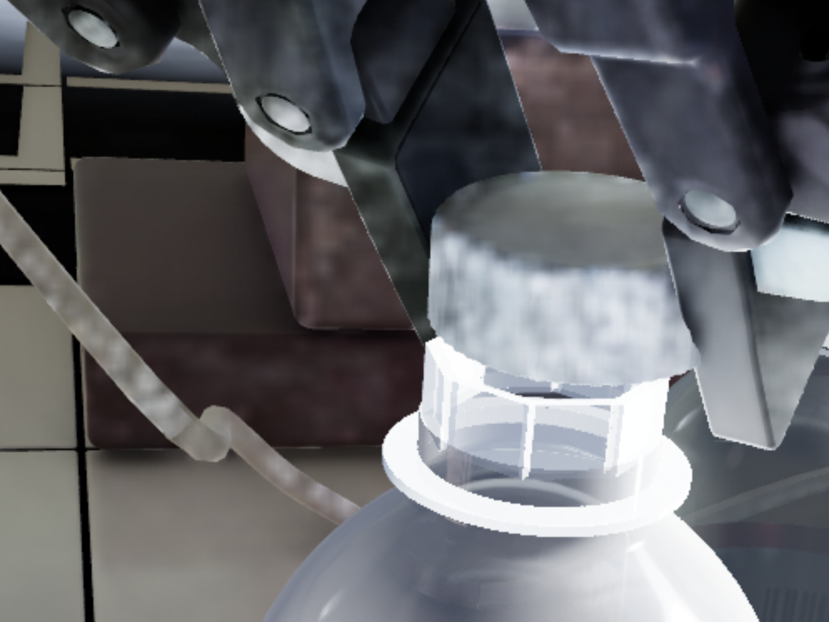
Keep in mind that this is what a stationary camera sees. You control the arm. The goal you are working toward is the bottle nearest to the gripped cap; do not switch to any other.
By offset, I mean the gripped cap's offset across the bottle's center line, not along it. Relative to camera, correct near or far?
Near
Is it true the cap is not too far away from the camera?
No
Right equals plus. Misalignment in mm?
2.6 mm
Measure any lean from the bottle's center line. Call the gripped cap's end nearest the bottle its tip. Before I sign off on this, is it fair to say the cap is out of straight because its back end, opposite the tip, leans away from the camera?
No
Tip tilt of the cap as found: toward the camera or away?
As found, the tip is tilted 3° away from the camera.
